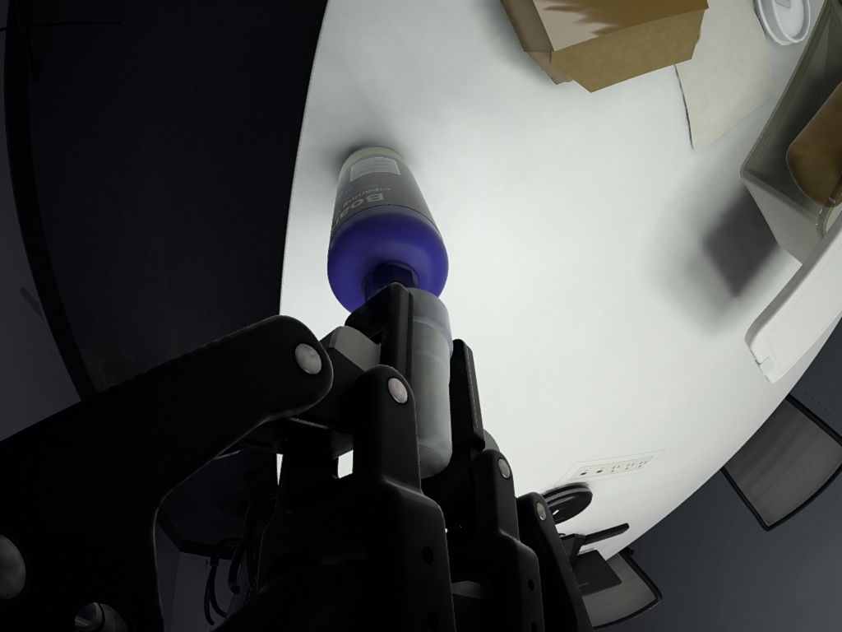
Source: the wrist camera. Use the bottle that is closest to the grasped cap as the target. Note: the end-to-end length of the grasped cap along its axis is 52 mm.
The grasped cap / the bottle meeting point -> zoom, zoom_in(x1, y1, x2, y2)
zoom_in(340, 200, 480, 340)
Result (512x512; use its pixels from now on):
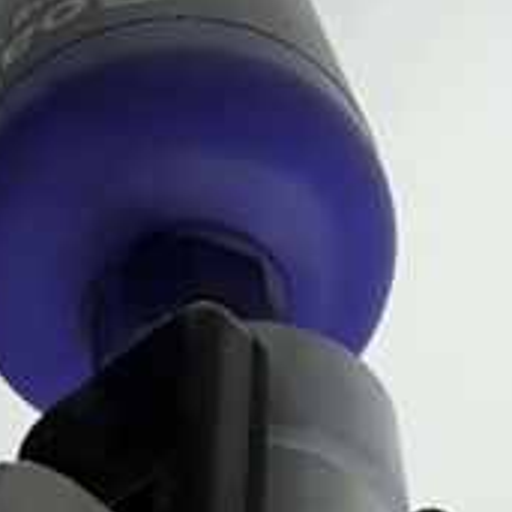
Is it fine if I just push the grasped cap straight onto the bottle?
No. Tilt the grasped cap's back end 7 deg right, pivoting on its leading end. Shift the grasped cap 4.2 mm left and 3.5 mm to the far side. Then slide it straight on.
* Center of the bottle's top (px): [197, 379]
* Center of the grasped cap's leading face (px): [254, 441]
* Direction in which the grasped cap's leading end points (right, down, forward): [-0.02, -0.59, 0.80]
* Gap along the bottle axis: 15.5 mm
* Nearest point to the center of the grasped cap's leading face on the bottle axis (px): [212, 481]
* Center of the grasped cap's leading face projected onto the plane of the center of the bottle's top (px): [234, 342]
